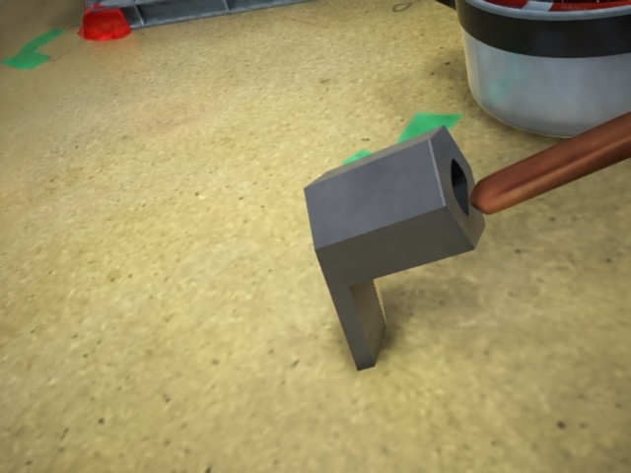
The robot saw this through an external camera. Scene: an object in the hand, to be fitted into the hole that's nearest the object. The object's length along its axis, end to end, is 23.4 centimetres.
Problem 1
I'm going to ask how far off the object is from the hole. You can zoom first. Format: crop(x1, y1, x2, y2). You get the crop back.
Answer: crop(420, 140, 610, 330)
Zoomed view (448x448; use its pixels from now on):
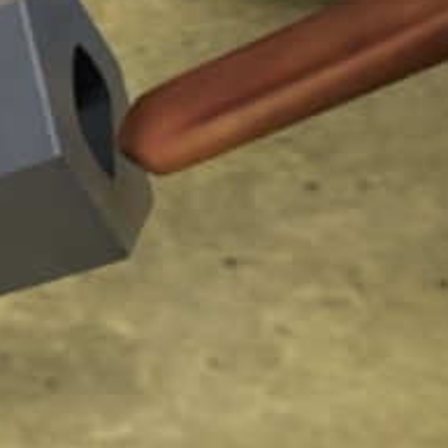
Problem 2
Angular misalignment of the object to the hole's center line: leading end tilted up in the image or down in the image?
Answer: Down
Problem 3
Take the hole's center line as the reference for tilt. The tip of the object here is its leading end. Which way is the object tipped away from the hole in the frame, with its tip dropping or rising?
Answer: dropping
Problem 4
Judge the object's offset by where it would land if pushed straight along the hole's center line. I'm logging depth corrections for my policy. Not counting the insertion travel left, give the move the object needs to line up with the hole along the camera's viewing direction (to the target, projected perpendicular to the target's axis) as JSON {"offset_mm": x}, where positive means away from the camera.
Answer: {"offset_mm": 4.1}
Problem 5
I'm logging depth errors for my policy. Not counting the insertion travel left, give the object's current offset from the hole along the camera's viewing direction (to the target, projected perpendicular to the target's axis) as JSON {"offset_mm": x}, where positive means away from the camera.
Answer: {"offset_mm": -4.1}
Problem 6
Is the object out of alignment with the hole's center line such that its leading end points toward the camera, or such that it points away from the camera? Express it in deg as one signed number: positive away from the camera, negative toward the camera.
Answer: 1
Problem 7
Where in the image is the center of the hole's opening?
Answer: [93, 106]
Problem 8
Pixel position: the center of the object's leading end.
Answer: [120, 148]
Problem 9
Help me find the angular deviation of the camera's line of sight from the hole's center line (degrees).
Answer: 74°
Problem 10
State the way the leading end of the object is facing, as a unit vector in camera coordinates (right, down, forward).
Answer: [-0.78, 0.37, 0.50]
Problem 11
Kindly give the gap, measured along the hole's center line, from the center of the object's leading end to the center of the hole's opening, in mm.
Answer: 2.6 mm
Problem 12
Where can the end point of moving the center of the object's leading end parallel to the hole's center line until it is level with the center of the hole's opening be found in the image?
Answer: [99, 155]
